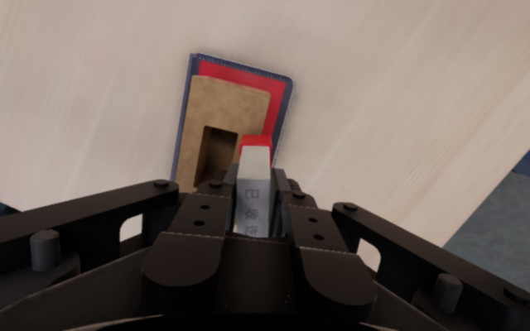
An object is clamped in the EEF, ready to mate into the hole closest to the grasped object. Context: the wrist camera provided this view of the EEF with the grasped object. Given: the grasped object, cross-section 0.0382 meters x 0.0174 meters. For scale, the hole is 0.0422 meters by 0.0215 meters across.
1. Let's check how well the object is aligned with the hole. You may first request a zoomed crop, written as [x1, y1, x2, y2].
[160, 90, 390, 320]
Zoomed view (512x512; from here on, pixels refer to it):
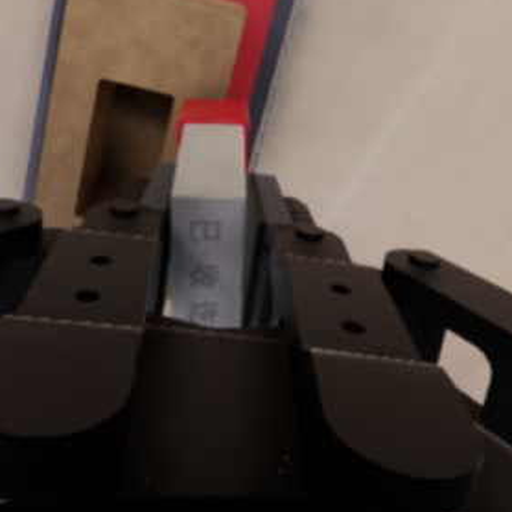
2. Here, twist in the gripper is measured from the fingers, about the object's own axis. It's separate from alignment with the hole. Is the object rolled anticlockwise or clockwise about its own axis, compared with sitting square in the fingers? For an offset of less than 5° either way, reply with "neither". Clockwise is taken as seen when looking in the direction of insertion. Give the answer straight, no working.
anticlockwise
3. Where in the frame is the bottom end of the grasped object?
(214, 165)
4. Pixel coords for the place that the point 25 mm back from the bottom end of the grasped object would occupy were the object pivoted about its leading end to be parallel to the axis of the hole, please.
(212, 195)
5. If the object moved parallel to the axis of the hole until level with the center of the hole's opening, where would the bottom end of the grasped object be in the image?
(214, 161)
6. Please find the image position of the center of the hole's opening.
(122, 157)
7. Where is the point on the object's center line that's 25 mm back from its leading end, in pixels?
(211, 198)
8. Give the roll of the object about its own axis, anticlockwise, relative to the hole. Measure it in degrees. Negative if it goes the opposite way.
12
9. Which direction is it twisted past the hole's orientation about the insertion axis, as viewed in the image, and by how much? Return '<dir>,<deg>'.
counterclockwise,12
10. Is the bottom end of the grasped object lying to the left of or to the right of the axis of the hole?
right
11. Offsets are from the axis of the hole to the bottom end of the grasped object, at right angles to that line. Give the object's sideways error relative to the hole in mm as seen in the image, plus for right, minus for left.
+25.5 mm
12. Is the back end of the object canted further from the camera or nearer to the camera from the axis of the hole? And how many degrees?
further, 1°
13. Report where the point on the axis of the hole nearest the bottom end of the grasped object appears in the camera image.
(121, 160)
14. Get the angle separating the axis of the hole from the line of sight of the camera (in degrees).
19°
